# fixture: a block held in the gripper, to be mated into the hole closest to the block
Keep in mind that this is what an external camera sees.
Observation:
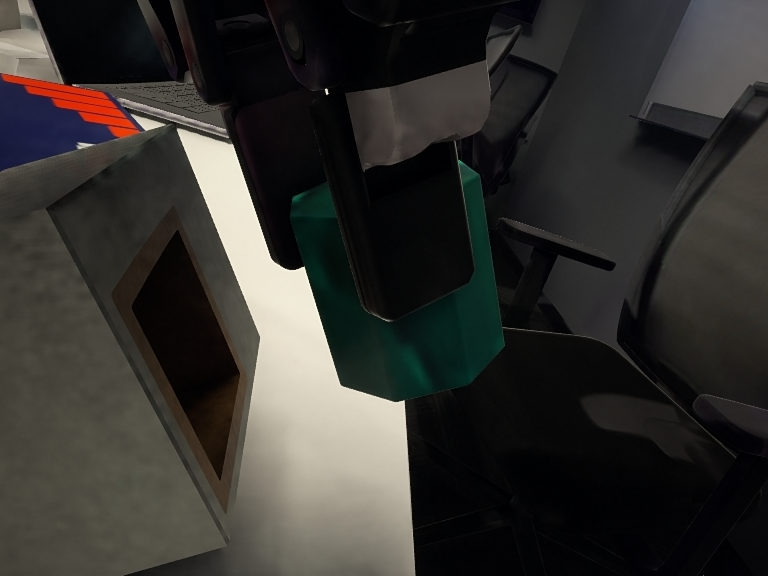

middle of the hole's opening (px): (197, 346)
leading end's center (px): (316, 292)
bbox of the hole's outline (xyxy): [128, 228, 240, 482]
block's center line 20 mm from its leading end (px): (404, 269)
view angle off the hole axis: 71°
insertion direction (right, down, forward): [-0.96, 0.27, -0.01]
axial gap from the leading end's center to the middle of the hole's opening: 27.9 mm
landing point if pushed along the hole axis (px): (193, 327)

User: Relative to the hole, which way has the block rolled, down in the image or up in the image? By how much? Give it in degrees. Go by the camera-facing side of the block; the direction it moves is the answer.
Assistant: 3° up

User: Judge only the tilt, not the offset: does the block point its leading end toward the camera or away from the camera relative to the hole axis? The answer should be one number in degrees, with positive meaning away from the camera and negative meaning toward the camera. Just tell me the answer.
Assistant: 0

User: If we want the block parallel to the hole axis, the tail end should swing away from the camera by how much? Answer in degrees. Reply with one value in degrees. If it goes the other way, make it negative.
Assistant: 0

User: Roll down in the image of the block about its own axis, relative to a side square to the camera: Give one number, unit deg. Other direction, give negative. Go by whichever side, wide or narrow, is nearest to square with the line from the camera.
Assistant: 22

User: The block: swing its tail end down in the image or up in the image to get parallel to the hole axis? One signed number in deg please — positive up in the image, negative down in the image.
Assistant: 1
